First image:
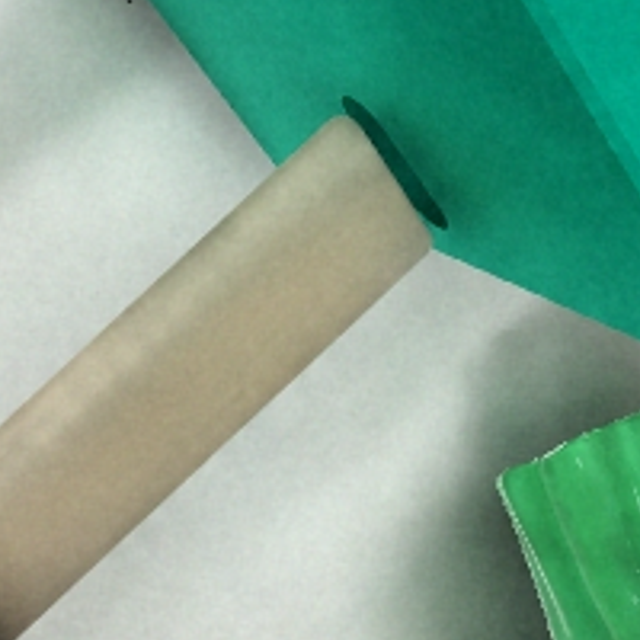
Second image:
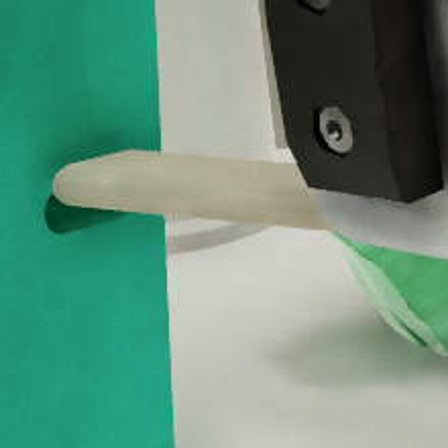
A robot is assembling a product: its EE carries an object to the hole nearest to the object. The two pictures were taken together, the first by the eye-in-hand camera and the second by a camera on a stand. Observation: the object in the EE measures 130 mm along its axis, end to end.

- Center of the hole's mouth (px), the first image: [395, 164]
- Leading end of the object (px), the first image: [390, 178]
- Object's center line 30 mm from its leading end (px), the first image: [110, 442]
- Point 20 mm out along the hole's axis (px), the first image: [214, 330]
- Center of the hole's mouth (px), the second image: [91, 202]
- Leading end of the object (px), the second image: [94, 176]
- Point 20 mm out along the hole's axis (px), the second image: [217, 229]
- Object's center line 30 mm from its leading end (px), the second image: [279, 191]
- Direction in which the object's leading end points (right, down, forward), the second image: [-0.65, 0.00, 0.76]
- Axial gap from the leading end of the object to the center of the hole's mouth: 2.1 mm
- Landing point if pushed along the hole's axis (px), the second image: [82, 174]
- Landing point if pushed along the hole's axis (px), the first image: [409, 160]
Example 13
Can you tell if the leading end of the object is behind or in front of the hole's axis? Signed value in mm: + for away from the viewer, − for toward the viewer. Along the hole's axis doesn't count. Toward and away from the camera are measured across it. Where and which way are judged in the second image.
-2.4
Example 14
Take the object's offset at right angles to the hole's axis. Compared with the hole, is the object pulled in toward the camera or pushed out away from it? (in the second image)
Pulled in
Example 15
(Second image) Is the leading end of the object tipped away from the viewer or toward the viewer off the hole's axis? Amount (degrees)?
Away, 3.7°
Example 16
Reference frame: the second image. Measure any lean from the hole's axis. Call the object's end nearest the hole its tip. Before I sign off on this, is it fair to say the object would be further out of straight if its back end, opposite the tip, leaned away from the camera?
No
